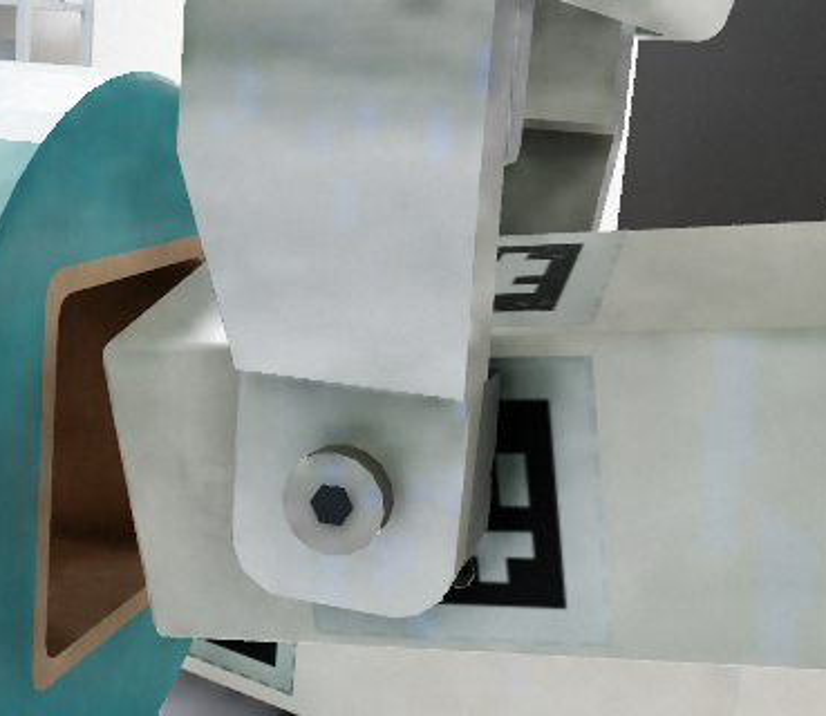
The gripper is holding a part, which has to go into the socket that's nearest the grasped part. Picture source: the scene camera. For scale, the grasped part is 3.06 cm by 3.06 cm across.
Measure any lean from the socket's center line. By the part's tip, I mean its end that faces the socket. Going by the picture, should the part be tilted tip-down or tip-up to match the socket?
tip-up
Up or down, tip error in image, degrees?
Down 8°
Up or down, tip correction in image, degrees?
Up 8°
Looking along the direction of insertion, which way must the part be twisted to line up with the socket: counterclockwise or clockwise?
clockwise
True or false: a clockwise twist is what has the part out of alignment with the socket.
False
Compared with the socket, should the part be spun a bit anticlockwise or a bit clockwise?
clockwise
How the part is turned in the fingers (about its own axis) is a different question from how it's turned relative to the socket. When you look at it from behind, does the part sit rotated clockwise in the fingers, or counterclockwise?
counterclockwise
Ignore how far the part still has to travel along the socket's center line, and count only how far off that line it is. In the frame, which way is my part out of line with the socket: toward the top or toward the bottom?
top
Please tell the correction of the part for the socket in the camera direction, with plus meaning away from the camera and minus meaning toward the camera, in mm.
-1 mm
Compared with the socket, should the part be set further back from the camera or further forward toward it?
Further forward
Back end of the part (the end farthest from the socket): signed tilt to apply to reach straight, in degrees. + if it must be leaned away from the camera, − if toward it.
3°
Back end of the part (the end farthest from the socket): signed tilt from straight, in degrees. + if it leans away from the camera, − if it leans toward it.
-3°
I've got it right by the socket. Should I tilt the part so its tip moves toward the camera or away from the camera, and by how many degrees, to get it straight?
Tip toward the camera, 3°
